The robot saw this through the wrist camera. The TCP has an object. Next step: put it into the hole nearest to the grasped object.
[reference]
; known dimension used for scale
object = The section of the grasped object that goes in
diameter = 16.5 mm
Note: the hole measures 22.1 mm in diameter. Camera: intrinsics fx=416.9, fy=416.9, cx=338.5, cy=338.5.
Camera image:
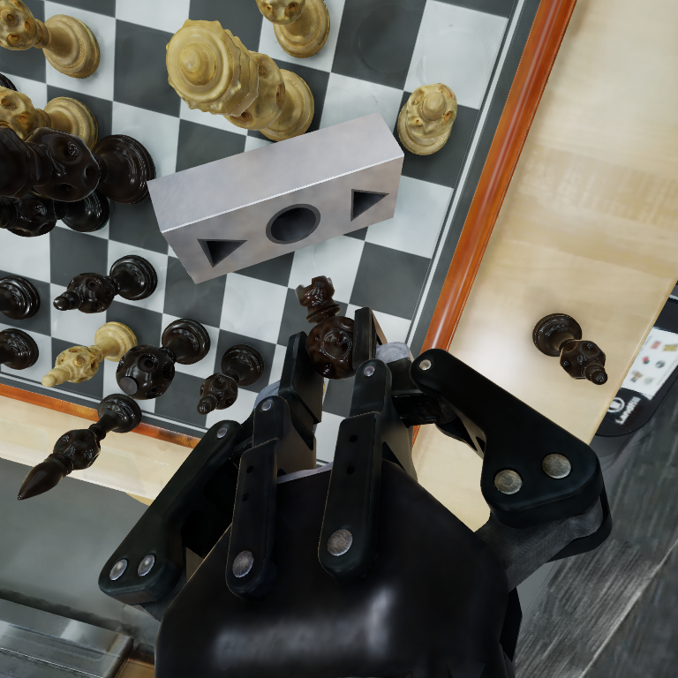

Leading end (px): (312, 283)
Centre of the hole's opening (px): (293, 225)
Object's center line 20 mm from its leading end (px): (329, 325)
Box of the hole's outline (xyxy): [270, 207, 315, 240]
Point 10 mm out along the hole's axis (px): (300, 241)
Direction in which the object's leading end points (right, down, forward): [-0.37, -0.92, 0.15]
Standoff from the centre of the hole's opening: 33.1 mm
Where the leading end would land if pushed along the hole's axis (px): (287, 224)
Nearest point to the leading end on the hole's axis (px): (318, 283)
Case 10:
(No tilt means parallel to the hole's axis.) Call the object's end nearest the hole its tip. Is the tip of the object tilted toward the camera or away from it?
toward
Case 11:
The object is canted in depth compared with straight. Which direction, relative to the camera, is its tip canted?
Toward the camera
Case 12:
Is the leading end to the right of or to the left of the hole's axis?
Left
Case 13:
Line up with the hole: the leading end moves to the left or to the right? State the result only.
Right
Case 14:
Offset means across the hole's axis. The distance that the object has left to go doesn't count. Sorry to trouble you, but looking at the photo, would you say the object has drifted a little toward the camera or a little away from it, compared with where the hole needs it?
toward
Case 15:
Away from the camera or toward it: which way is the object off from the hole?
toward
